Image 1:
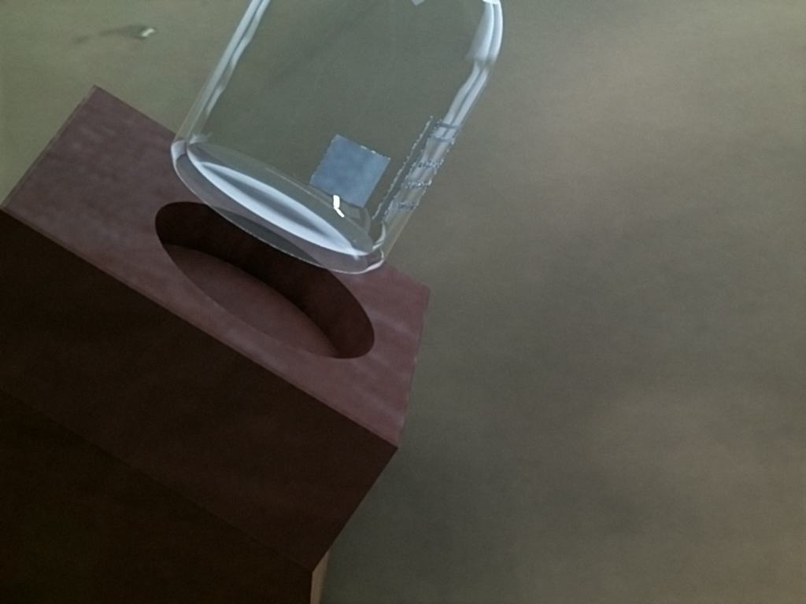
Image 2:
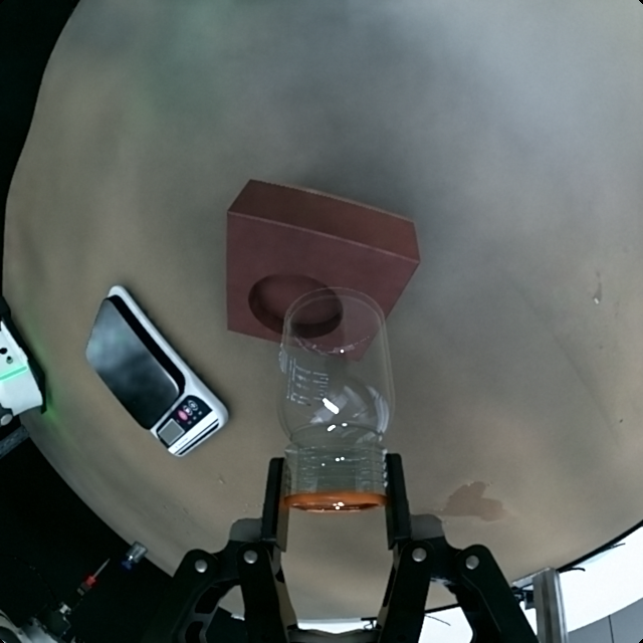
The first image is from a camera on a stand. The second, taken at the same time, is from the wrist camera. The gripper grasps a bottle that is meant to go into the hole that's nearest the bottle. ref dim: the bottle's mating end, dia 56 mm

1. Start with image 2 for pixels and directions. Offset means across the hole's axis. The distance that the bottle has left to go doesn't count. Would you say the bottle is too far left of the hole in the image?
No
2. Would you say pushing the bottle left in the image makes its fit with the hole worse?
No
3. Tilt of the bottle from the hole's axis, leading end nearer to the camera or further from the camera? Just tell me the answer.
further
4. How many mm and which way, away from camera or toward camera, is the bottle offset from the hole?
3.4 mm toward the camera.
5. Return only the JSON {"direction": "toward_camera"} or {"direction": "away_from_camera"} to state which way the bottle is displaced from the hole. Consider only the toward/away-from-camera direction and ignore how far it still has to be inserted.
{"direction": "toward_camera"}
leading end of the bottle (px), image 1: x=271, y=214
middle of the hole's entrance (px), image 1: x=266, y=278
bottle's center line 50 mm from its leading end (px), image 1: x=376, y=28
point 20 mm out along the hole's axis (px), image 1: x=311, y=207
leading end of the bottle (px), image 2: x=334, y=320
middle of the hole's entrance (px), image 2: x=294, y=309
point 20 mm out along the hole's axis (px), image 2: x=288, y=336
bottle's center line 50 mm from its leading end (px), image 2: x=335, y=400
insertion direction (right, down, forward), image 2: [0.13, -0.77, 0.63]
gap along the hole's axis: 5.2 mm
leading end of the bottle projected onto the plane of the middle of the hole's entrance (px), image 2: x=335, y=313
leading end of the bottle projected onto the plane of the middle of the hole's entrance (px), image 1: x=260, y=232
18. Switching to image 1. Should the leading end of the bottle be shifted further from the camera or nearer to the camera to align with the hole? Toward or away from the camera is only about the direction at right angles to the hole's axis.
nearer
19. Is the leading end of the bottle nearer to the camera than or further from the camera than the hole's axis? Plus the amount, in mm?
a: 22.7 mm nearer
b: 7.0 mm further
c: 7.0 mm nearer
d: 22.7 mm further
d
